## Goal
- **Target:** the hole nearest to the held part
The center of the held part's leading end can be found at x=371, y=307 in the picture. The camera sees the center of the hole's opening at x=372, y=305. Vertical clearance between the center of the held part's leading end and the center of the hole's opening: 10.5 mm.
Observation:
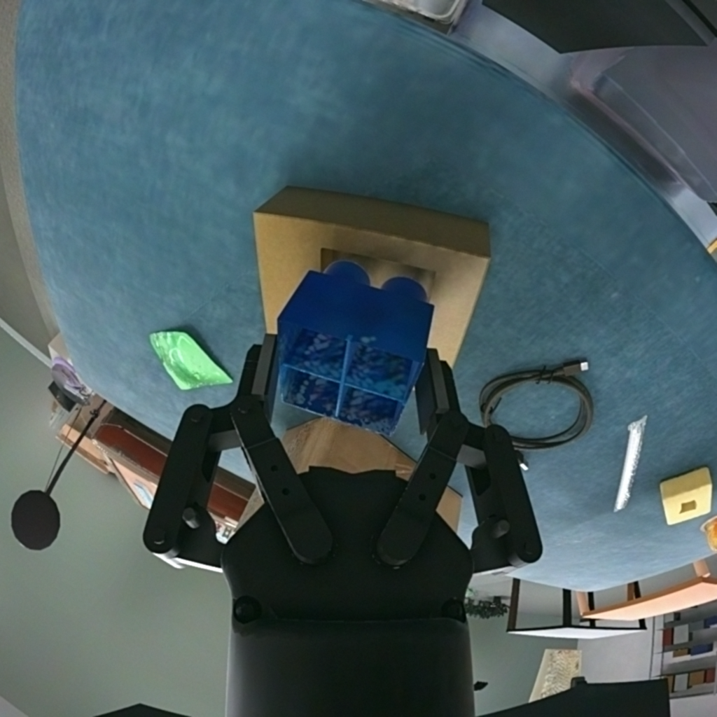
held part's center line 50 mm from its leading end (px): x=346, y=371
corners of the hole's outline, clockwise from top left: x=320, y=247, x=436, y=271, x=415, y=356, x=320, y=332
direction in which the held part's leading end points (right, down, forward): [0.27, -0.71, 0.65]
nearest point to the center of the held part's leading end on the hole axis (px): x=367, y=315
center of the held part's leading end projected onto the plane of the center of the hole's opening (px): x=375, y=297
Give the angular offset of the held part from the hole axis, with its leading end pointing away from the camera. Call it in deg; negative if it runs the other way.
-1.2
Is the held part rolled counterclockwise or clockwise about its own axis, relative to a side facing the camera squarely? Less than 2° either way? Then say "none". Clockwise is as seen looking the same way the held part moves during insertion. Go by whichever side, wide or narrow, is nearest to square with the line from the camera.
counterclockwise
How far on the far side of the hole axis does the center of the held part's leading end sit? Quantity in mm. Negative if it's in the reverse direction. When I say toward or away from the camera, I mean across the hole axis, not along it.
-6.7
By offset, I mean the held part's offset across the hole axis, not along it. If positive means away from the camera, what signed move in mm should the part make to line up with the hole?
+6.7 mm
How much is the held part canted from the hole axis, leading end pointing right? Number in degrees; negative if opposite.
-0.5
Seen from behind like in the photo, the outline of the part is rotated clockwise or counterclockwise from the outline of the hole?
clockwise
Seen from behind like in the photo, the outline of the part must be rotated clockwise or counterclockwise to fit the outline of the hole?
counterclockwise
